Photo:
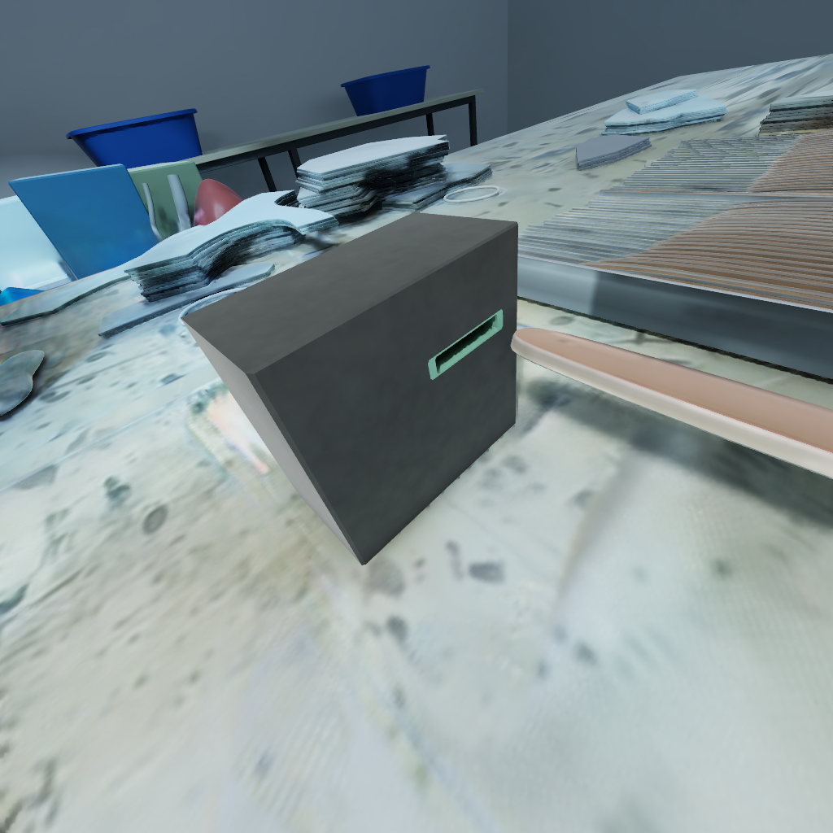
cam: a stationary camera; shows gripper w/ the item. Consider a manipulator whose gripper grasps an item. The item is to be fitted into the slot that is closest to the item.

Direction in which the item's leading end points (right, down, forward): [-0.75, -0.41, 0.52]
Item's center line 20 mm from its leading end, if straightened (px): [612, 366]
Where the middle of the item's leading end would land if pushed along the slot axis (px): [488, 326]

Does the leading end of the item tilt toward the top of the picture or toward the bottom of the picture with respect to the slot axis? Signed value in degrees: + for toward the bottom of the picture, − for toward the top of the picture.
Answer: 0
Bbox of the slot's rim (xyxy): [434, 313, 497, 374]

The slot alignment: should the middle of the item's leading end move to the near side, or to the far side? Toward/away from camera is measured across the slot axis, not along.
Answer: Near side

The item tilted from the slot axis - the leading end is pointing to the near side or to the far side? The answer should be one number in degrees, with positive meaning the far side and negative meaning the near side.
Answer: -7

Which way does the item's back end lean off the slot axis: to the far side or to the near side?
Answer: Far side

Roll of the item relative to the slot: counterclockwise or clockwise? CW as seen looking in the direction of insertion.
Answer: Clockwise

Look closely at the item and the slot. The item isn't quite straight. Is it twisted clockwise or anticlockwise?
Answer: clockwise
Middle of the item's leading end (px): [518, 336]
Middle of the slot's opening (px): [468, 343]
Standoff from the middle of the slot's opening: 8.1 mm
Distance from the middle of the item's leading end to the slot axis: 6.9 mm
